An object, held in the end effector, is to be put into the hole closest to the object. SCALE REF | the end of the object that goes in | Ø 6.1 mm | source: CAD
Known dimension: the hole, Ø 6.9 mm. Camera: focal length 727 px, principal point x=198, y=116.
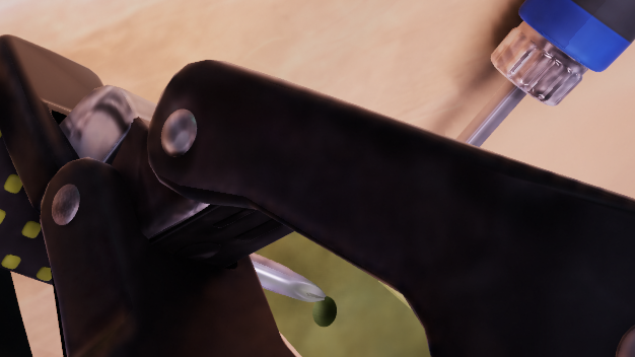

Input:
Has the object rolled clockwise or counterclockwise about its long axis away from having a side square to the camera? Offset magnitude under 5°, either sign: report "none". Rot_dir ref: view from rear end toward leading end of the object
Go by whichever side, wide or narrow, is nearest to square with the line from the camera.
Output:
Clockwise
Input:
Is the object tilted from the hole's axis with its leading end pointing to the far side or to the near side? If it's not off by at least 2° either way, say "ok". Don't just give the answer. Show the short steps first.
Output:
Leading end at x=323, y=296
50 mm back along its center line: x=138, y=221
If it were straight, that would be at x=152, y=250
The difference has a component of 24.2 px to the far side
At about 3.13 px/mm, that's 24.2 / 3.13 = 7.7 mm
Its rear end leans asin(7.7 / 50) = 9° that way, so its leading end points to the near side
=> Near side
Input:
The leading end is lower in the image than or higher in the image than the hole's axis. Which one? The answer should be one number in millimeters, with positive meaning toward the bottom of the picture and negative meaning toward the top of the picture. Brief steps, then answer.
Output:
Leading end at x=323, y=296, hole at x=324, y=311
Gap along the axis ≈ 1.7 mm
Pushed straight in, it lands at x=328, y=298
Its miss has a component of 13.7 px toward the top of the picture
Scale that way ≈ 4.52 px/mm
Offset = 13.7 / 4.52 = 3.0 mm
=> -3.0
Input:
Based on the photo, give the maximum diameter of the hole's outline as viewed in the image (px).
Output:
31 px
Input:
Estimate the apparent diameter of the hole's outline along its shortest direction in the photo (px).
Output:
24 px
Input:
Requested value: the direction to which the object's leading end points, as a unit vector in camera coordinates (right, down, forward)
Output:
[0.79, 0.40, 0.45]
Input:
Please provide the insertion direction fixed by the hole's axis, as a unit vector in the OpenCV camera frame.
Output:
[0.73, 0.32, 0.60]
